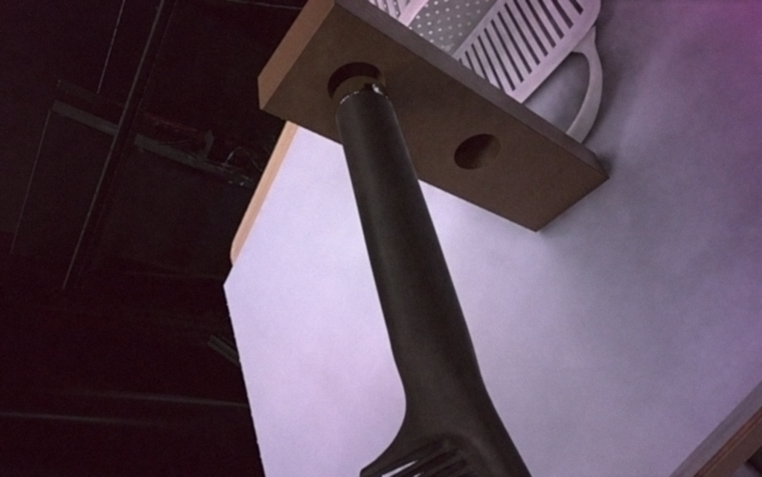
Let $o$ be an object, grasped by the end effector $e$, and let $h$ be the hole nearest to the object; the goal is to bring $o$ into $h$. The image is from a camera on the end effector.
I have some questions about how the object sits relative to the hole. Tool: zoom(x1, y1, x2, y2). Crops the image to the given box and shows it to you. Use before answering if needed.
zoom(150, 0, 420, 270)
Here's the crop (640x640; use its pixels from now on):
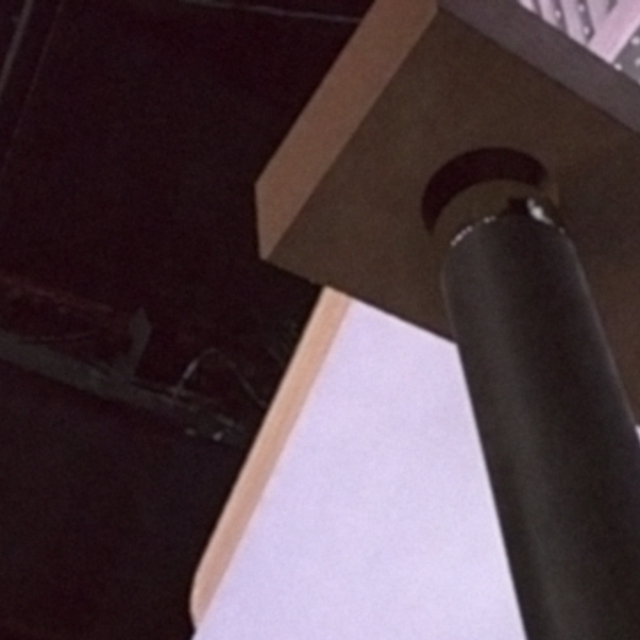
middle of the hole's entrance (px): (490,206)
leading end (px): (496,230)
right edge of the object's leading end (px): (560,214)
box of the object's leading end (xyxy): [432, 175, 560, 281]
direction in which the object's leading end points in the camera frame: [-0.19, -0.79, 0.58]
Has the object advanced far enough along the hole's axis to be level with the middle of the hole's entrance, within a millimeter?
no
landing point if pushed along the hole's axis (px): (488,196)
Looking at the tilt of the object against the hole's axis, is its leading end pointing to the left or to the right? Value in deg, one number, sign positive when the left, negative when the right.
0
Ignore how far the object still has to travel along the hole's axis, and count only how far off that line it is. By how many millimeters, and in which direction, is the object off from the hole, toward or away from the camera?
1.8 mm toward the camera
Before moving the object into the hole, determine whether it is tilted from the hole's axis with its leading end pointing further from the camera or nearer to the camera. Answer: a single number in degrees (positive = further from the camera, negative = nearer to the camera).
-1
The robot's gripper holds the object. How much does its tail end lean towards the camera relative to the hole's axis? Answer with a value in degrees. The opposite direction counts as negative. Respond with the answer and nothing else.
-1
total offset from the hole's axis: 1.8 mm
